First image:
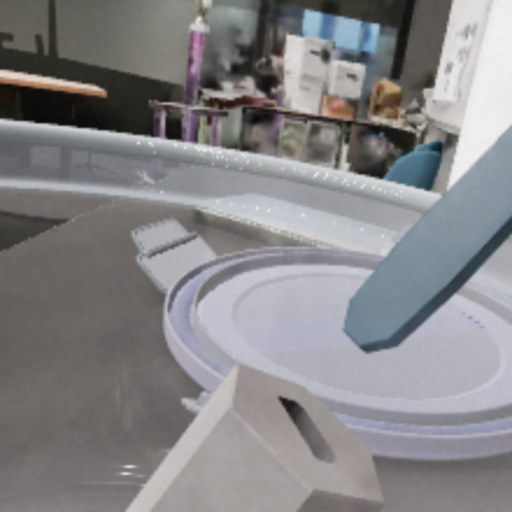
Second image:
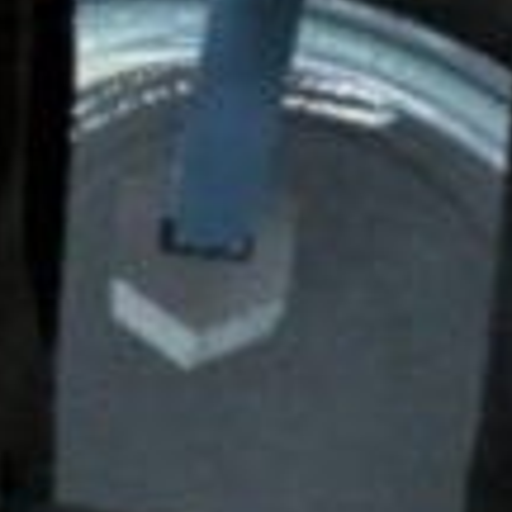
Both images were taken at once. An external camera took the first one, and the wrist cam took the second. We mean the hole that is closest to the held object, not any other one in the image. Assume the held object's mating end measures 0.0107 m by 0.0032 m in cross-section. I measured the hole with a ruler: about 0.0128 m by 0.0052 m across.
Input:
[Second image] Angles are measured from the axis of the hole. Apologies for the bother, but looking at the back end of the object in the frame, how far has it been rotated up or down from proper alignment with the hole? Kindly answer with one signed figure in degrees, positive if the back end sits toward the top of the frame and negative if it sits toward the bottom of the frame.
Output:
+10°
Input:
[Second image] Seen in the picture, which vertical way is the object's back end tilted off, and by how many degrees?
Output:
Up, 10°
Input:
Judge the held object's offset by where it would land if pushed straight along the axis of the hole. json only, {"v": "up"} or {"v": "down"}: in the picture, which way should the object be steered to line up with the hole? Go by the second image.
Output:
{"v": "up"}
